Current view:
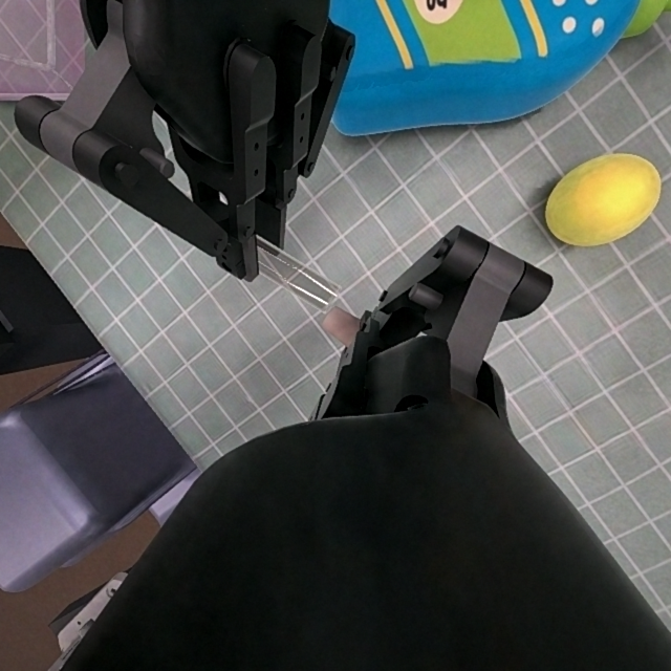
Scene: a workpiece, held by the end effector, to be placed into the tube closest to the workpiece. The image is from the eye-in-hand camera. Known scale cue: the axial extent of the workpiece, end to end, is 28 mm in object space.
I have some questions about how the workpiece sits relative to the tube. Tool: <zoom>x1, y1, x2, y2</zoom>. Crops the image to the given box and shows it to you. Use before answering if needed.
<zoom>280, 260, 390, 370</zoom>
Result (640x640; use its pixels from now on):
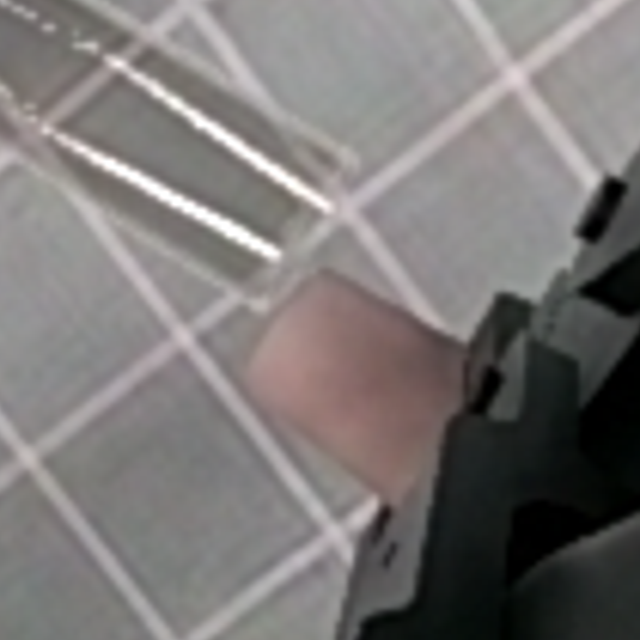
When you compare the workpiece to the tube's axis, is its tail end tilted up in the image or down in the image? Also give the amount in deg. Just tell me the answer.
Down, 2.1°
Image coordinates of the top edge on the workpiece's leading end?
(323, 263)
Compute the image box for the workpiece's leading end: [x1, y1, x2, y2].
[238, 262, 324, 387]
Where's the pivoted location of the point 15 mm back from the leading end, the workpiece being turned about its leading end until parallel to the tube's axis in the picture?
(404, 401)
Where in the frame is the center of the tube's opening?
(310, 235)
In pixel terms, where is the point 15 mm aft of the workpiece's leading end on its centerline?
(401, 406)
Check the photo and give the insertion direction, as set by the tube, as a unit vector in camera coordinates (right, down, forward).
[-0.85, -0.53, 0.05]
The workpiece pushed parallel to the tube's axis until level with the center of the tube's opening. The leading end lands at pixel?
(262, 313)
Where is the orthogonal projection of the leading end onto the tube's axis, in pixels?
(330, 247)
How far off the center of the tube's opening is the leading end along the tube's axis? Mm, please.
2 mm
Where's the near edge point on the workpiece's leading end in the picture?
(270, 321)
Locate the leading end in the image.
(281, 325)
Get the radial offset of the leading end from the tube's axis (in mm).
10 mm
